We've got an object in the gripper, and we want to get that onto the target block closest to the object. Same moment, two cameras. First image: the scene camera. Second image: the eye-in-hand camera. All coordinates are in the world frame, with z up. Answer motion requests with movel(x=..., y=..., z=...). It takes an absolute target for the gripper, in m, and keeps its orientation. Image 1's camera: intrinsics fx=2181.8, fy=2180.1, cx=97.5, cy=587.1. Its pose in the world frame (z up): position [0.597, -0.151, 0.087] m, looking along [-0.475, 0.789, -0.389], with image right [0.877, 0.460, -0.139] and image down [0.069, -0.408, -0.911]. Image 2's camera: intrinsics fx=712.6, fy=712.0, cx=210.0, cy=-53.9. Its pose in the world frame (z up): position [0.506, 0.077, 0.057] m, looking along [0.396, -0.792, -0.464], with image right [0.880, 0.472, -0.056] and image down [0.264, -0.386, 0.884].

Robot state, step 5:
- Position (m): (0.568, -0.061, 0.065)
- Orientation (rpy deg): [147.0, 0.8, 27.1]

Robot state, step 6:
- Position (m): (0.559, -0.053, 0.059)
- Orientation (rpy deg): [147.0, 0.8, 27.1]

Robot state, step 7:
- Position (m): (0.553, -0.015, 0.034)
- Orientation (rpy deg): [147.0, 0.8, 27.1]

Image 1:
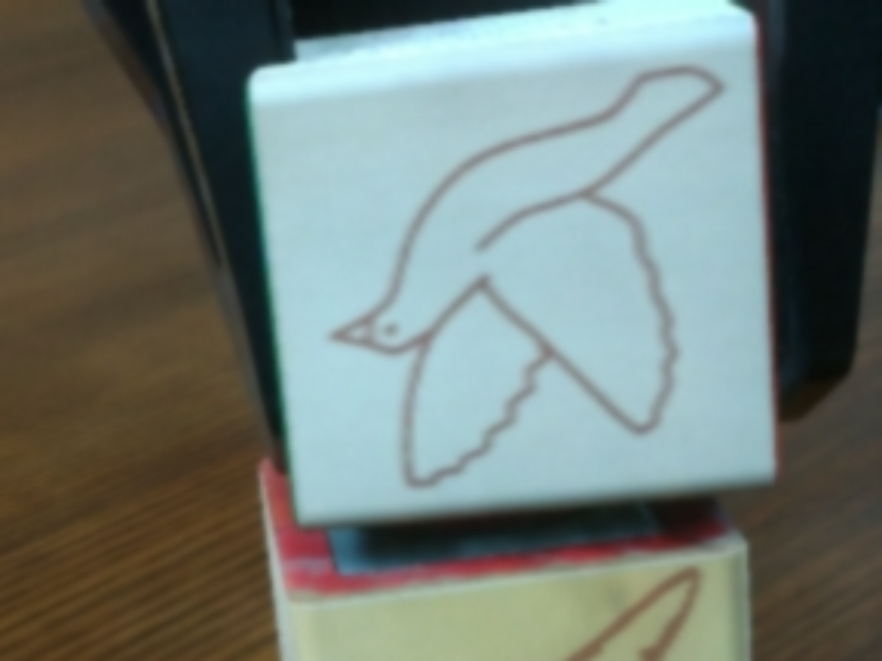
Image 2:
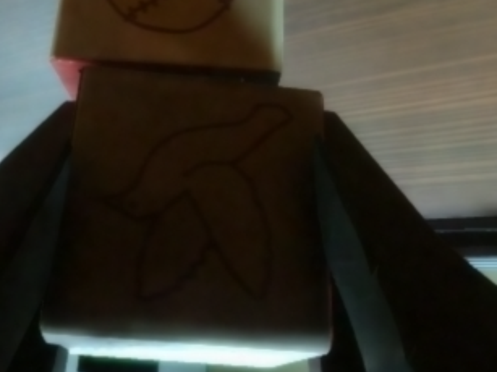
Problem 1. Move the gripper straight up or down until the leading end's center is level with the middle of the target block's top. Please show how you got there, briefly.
Now at (0.553, -0.015, 0.034)
Move by (0.000, 0.000, -0.002)
x: 0.553 + 0.000 = 0.553
y: -0.015 + 0.000 = -0.015
z: 0.034 - 0.002 = 0.032
Answer: movel(x=0.553, y=-0.015, z=0.032)
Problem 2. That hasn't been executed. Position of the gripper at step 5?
(0.568, -0.061, 0.065)
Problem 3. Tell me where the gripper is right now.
(0.553, -0.015, 0.034)
